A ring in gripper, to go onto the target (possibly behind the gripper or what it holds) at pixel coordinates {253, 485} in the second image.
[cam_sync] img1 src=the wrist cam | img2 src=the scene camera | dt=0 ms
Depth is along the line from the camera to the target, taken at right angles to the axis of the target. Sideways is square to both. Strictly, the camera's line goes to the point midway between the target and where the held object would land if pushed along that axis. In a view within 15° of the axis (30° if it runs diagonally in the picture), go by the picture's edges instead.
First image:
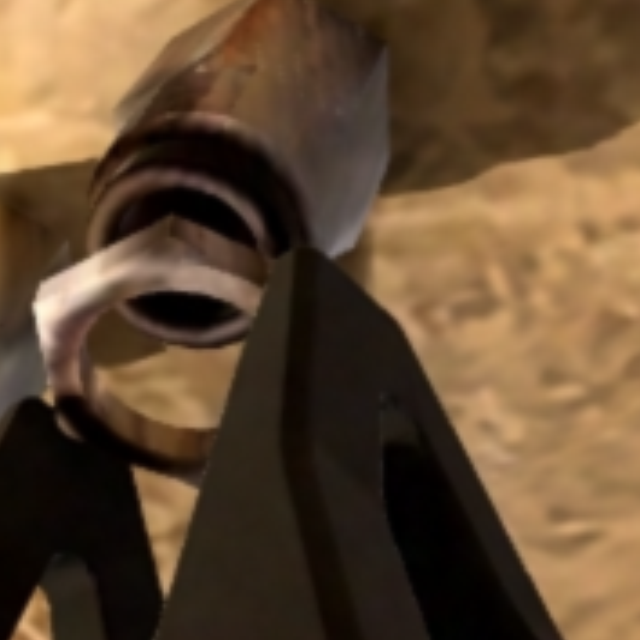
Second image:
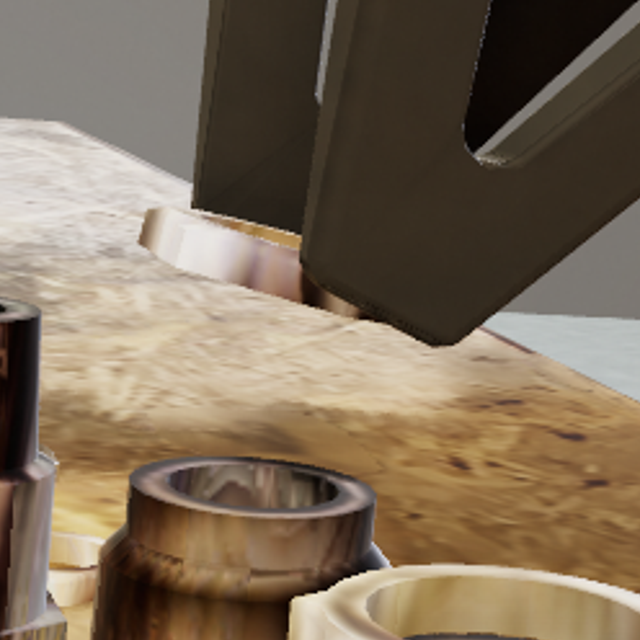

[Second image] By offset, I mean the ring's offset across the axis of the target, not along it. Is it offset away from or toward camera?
Away
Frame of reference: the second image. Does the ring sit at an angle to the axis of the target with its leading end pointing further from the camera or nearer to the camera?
nearer
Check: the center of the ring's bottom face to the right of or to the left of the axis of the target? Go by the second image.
right
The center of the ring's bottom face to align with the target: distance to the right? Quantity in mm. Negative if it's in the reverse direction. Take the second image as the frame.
-2.1
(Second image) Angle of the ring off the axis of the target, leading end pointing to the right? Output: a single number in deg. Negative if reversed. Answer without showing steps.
-10
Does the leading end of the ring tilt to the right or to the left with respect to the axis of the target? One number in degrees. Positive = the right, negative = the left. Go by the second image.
-10
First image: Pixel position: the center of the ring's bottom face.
(191, 349)
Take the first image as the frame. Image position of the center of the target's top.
(188, 256)
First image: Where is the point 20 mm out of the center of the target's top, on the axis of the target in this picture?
(129, 354)
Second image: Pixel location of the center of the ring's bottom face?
(294, 289)
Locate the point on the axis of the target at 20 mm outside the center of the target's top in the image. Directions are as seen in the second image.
(273, 254)
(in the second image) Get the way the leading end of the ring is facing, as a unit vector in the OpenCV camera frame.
[-0.27, 0.96, 0.07]
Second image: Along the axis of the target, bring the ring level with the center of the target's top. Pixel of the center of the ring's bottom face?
(278, 475)
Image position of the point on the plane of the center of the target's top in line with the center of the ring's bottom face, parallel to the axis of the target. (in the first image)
(234, 268)
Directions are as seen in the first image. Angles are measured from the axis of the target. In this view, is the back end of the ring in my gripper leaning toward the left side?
No
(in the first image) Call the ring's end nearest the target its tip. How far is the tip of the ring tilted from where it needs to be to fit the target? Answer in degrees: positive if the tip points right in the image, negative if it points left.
-10°
